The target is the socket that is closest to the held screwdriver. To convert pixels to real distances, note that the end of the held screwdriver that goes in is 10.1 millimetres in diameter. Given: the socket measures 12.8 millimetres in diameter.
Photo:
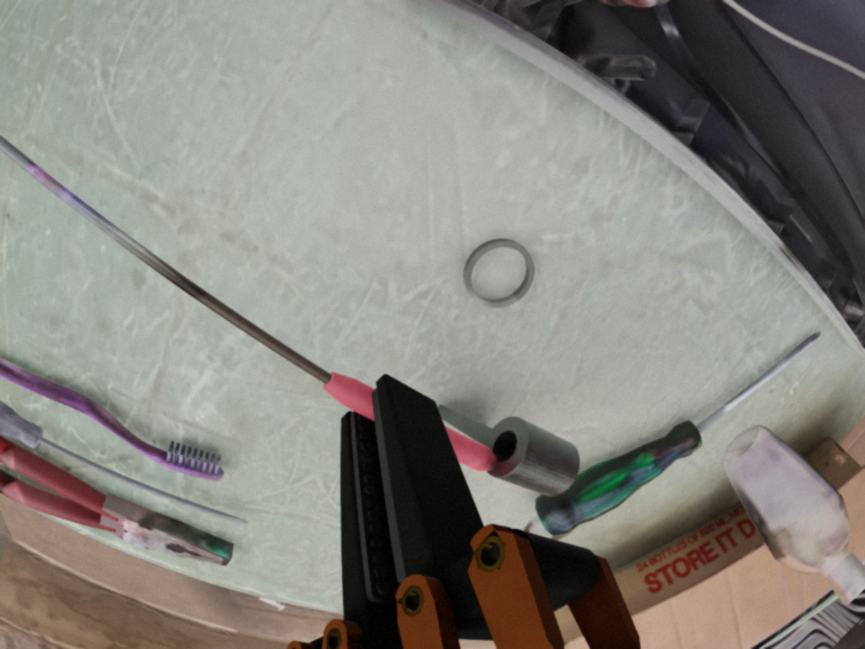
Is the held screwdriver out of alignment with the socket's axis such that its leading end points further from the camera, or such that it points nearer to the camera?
Further
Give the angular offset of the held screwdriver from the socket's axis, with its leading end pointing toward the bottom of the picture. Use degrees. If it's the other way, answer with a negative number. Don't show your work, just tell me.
+4
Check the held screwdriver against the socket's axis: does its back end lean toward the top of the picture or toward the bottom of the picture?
Up
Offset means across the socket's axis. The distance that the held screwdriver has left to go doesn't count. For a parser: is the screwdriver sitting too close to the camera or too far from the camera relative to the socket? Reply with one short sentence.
It is too far from the camera.
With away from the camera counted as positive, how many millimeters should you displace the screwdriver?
-3 mm
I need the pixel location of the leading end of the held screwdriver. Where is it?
(489, 462)
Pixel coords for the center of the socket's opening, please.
(504, 446)
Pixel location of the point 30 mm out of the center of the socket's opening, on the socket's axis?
(443, 419)
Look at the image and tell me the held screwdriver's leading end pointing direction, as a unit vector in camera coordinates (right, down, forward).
[0.71, 0.51, 0.48]
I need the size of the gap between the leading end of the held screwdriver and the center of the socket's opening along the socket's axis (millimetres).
1
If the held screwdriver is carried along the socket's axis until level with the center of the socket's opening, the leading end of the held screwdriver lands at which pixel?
(491, 462)
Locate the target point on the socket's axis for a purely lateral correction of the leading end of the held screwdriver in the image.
(502, 445)
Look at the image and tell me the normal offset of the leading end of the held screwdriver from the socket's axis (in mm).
9
